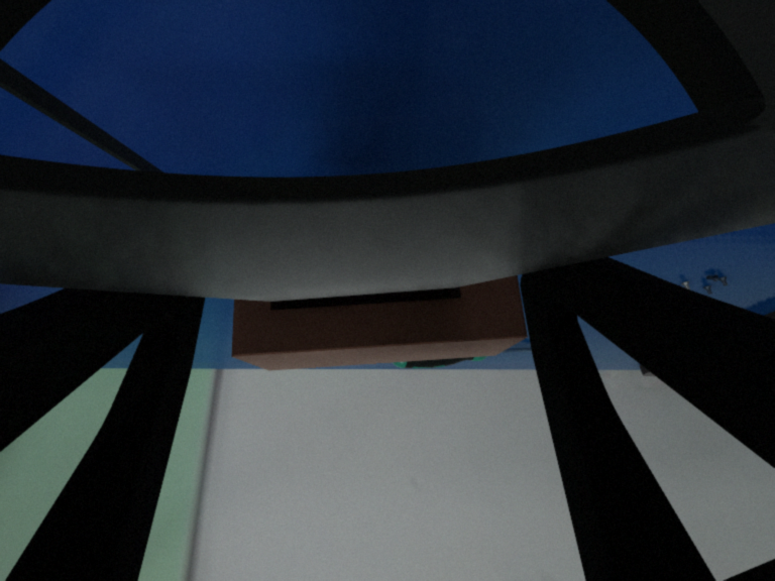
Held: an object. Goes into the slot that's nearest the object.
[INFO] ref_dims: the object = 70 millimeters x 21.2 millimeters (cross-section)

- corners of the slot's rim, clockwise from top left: (271, 247), (453, 236), (461, 297), (270, 310)
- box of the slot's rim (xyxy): [270, 236, 461, 310]
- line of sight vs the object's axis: 6°
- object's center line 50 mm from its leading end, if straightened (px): (349, 199)
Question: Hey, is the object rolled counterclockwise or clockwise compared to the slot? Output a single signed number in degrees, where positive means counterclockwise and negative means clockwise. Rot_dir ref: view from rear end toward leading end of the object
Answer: 1
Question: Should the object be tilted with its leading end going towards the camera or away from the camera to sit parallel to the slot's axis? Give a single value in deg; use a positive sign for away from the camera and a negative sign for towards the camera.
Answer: -15
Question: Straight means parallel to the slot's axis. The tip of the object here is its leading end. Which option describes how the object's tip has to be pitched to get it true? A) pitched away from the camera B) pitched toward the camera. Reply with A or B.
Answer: B
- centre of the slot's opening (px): (364, 272)
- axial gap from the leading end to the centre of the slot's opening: 11.4 mm
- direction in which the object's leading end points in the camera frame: [-0.07, 0.04, 1.00]
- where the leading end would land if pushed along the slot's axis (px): (363, 276)
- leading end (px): (362, 266)
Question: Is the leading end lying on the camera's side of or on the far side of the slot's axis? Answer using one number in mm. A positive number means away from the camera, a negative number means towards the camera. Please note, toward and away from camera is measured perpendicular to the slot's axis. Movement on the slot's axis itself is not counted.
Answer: -1.7
